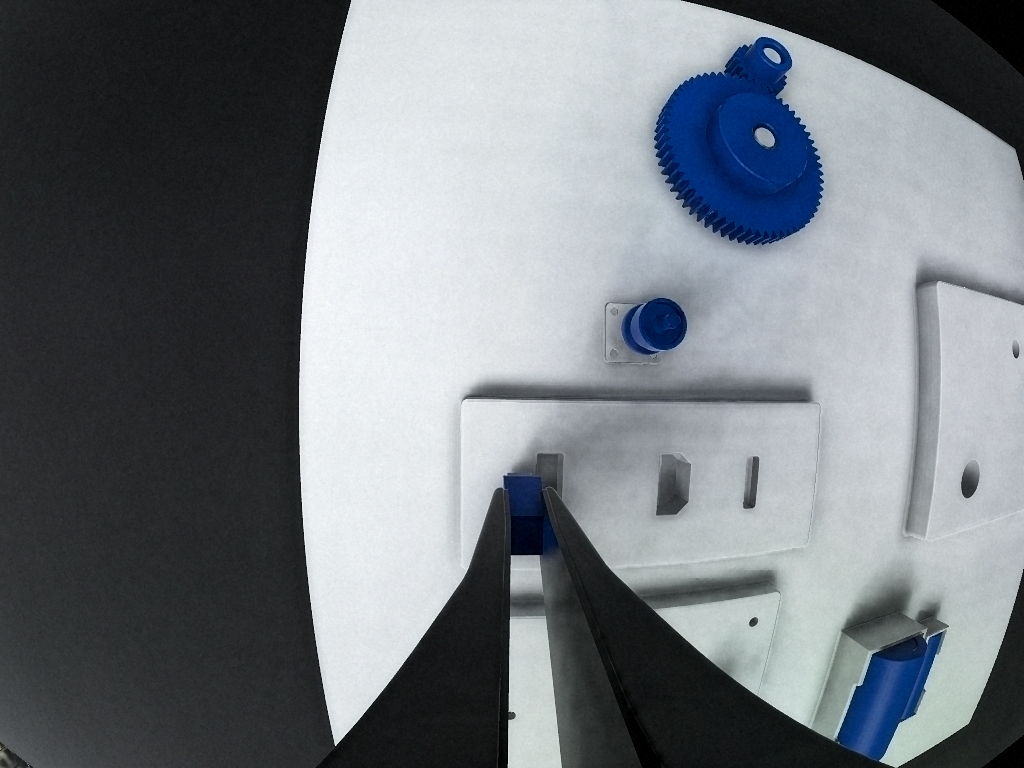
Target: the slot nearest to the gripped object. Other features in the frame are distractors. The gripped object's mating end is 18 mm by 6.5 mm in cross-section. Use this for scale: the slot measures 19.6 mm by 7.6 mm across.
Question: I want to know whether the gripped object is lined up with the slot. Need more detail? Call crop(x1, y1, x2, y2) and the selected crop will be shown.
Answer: crop(430, 430, 590, 590)
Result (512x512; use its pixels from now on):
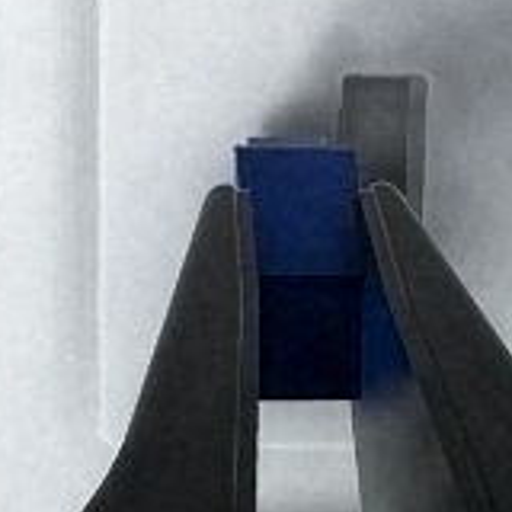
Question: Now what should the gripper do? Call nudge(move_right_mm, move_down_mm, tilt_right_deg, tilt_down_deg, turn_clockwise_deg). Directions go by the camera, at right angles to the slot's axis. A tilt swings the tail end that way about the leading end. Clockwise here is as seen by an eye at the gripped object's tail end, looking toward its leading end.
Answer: nudge(8.7, -4.2, 0, -1, 0)
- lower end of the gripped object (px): [282, 238]
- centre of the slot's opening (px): [381, 184]
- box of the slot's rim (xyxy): [335, 74, 428, 291]
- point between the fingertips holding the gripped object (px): [293, 212]
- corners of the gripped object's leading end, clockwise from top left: [247, 136], [323, 137], [317, 335], [243, 335]
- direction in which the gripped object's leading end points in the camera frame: [-0.05, -0.03, 1.00]
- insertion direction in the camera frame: [-0.05, -0.01, 1.00]
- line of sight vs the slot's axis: 15 deg
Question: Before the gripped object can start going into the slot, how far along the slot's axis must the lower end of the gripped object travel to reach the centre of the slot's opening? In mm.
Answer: Unclear from nearly end-on: about 0 to 6 mm. A side view would settle it.
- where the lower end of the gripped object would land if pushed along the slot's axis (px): [281, 233]
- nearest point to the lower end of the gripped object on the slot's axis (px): [383, 188]
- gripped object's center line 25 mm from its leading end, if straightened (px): [304, 327]
